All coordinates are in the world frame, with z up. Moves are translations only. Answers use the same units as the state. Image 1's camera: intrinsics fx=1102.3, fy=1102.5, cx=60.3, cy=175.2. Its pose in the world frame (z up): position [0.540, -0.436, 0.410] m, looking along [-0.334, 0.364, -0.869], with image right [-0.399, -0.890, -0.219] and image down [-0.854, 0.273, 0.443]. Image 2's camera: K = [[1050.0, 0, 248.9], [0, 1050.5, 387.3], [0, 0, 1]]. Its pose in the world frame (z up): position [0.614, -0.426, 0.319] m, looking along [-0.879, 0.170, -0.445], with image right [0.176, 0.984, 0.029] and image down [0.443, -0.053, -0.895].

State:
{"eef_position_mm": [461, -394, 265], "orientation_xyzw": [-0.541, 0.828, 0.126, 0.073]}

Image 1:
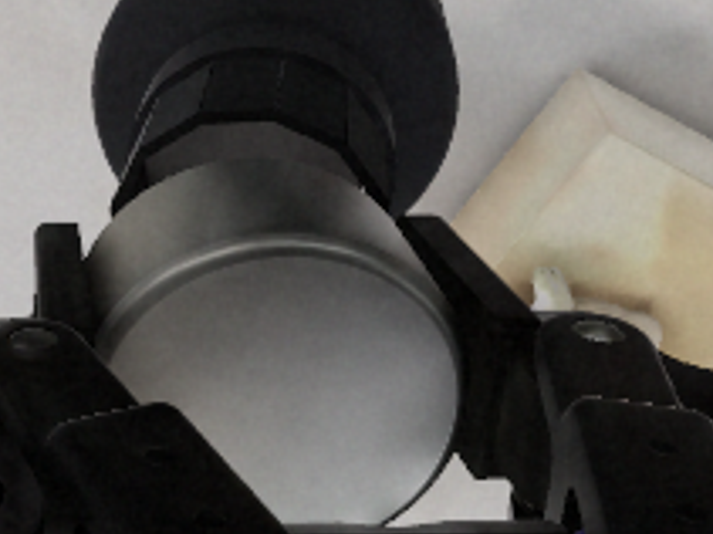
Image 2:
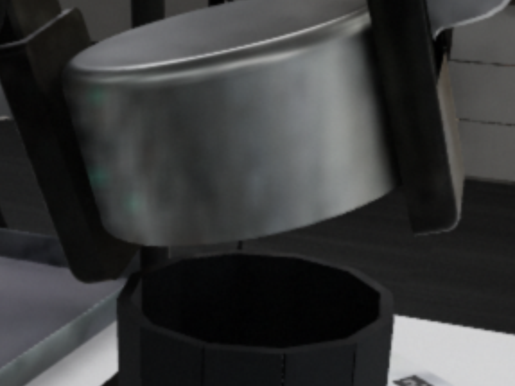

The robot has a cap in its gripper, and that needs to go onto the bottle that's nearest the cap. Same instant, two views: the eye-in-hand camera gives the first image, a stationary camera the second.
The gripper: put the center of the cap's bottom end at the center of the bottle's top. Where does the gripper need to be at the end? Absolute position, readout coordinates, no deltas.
[465, -395, 248]
